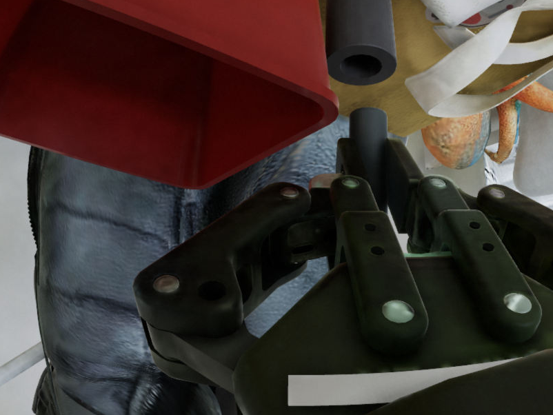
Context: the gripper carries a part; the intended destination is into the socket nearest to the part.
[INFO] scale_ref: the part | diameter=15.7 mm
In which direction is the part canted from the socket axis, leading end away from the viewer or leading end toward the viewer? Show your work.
Leading end at [368, 112]
20 mm back along its center line: [368, 158]
If it were straight, that would be at [369, 156]
The difference has a component of 2.5 px away from the viewer
At about 0.95 px/mm, that's 2.5 / 0.95 = 2.6 mm
Its back end leans asin(2.6 / 20) = 7° that way, so its leading end points toward the viewer
So: Toward
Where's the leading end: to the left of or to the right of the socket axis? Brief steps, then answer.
Leading end at [368, 112], socket at [360, 66]
Gap along the axis ≈ 23.5 mm
Pushed straight in, it lands at [366, 66]
Its miss has a component of 5.9 px to the right
Scale that way ≈ 2.23 px/mm
Offset = 5.9 / 2.23 = 2.6 mm
So: Right
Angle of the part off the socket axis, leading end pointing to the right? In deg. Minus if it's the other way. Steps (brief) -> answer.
Leading end at [368, 112]
20 mm back along its center line: [368, 158]
If it were straight, that would be at [369, 156]
The difference has a component of 0.7 px to the left
At about 2.47 px/mm, that's 0.7 / 2.47 = 0.3 mm
Its back end leans asin(0.3 / 20) = 1° that way, so its leading end points to the right
So: 1
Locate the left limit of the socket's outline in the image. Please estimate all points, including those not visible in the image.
[339, 67]
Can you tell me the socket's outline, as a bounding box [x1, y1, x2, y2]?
[339, 54, 382, 78]
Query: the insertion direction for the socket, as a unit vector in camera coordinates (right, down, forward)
[0.05, -0.93, 0.37]
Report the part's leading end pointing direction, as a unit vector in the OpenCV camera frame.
[0.04, -0.97, 0.24]
